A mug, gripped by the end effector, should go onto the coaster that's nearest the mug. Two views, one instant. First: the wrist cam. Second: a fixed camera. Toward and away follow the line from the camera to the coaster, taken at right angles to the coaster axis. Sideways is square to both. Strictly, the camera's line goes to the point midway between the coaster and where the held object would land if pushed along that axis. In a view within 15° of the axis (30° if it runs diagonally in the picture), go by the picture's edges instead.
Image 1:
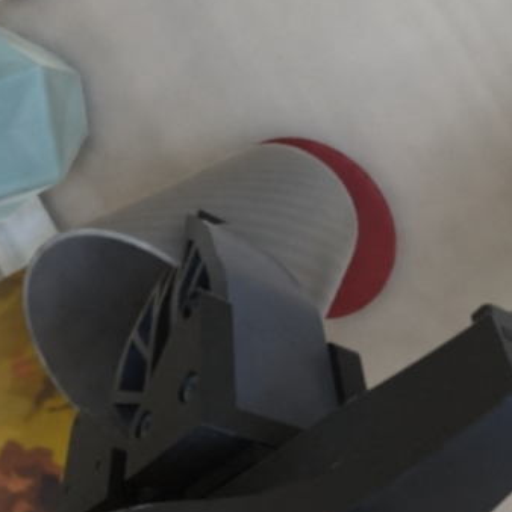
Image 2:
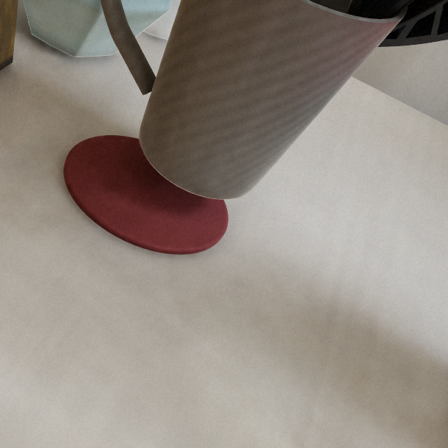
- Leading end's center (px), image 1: (284, 215)
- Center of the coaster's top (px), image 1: (298, 234)
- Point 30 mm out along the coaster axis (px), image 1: (266, 264)
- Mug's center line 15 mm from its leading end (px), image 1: (268, 231)
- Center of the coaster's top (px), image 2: (148, 188)
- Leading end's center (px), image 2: (196, 157)
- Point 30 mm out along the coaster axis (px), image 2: (172, 140)
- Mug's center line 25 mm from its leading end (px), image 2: (218, 117)
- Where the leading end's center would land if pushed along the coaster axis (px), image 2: (180, 188)
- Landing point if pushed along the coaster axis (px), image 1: (306, 196)
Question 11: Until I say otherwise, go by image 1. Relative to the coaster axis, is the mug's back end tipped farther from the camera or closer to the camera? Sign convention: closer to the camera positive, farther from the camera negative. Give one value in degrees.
0
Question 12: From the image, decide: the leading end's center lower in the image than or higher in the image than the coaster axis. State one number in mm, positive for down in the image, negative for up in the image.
-10.2
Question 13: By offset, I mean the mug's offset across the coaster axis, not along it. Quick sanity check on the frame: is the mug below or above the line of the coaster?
Above
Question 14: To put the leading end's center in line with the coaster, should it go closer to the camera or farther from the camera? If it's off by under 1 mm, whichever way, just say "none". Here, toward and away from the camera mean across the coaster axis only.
Farther
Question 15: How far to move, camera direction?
16.4 mm away from the camera.
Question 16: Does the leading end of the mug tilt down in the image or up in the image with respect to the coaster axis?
Up
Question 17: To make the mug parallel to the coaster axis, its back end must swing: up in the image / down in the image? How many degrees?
3 deg up
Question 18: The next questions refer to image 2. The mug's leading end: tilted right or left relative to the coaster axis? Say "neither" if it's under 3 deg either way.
neither
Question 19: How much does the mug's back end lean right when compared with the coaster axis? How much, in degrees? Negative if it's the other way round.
+1
